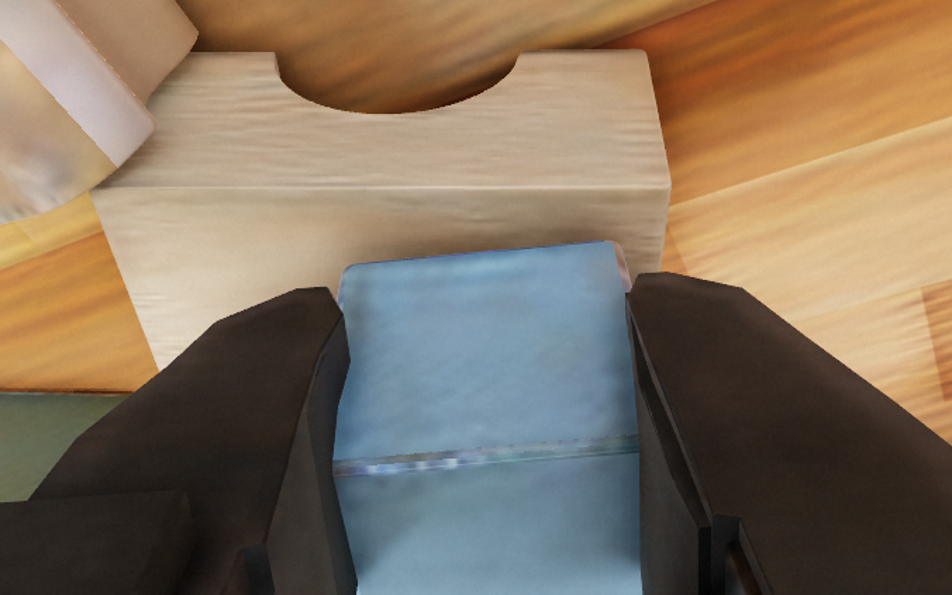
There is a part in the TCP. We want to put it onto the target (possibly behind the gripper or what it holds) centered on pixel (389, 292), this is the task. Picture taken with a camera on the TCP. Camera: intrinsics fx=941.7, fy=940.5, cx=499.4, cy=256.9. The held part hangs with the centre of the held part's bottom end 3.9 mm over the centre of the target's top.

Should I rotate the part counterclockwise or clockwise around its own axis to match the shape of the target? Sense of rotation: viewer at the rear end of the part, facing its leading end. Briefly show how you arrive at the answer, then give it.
Across its leading end, its midline runs from [365, 365] to [623, 342]
Matched to the target, that would run from [364, 358] to [622, 349]
So it's rolled about 4° counterclockwise
Answer: clockwise
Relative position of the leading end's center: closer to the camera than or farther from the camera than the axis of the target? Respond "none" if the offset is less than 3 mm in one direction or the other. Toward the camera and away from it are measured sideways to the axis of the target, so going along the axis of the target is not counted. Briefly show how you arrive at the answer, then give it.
Leading end at [493, 353], target at [389, 292]
Gap along the axis ≈ 3.9 mm
Pushed straight on, it lands at [494, 329]
Its miss has a component of 27.3 px farther from the camera
Scale that way ≈ 6.1 px/mm
Offset = 27.3 / 6.1 = 4.5 mm
Answer: farther
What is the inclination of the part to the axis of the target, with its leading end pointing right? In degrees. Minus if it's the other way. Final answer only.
-2
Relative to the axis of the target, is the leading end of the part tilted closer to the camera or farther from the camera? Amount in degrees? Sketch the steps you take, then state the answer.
If it were straight, the part would be seen about 48° from end-on
It's seen about 41° from end-on
Its rear end leans 48 - 41 = 7° closer to the camera, so its leading end points farther from the camera
Answer: farther, 7 degrees
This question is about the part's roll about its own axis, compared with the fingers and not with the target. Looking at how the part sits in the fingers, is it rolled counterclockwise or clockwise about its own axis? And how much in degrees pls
counterclockwise, 1 degree
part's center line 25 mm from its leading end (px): [500, 530]
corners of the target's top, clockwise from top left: [81, 188], [674, 186], [649, 380], [157, 379]
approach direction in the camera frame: [0.02, -0.67, 0.74]
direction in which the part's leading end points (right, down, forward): [-0.03, -0.57, 0.82]
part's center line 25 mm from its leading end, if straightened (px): [487, 550]
